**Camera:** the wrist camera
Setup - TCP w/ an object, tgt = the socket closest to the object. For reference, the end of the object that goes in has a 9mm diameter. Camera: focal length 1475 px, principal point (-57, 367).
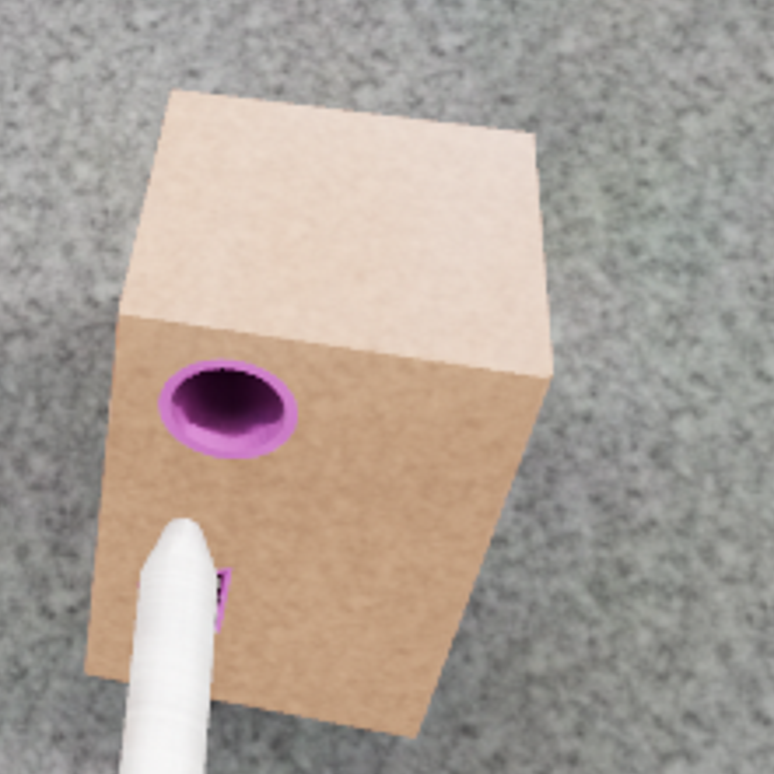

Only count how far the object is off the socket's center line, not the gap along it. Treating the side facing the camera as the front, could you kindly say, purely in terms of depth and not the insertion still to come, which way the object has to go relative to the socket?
Toward the front

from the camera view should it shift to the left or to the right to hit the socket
to the right

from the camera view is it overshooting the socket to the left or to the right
to the left

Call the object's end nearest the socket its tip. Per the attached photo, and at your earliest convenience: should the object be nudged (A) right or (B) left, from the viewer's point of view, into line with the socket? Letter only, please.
A

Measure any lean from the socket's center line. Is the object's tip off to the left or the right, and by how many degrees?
The left, 3°

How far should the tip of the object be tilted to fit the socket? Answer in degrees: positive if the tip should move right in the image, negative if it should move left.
+3°

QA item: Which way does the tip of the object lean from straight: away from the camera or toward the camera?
The tip leans 11° toward the camera.
